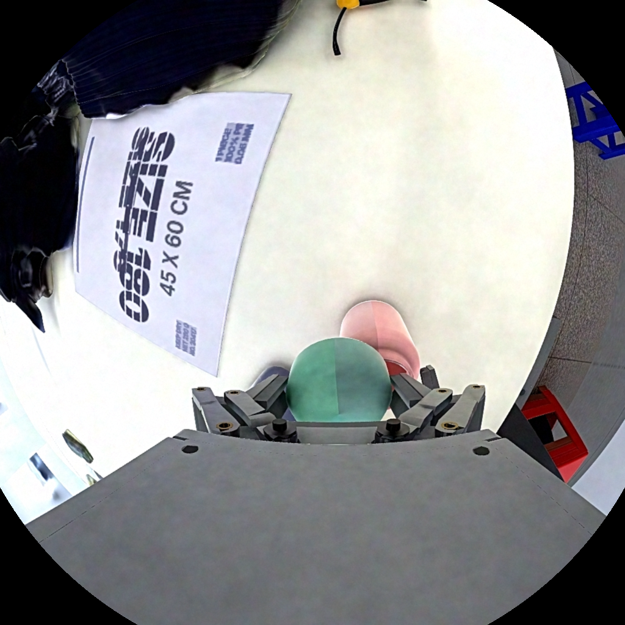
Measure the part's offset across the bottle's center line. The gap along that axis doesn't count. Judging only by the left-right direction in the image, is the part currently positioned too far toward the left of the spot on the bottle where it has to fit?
Yes
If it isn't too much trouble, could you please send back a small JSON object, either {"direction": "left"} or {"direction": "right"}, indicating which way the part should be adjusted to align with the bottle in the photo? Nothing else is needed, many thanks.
{"direction": "right"}
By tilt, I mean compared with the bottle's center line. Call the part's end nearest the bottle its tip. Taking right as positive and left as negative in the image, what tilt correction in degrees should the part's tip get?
4°
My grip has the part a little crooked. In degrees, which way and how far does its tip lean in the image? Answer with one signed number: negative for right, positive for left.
4°
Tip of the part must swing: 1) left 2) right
2
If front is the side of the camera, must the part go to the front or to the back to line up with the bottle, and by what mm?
To the back, 14 mm.
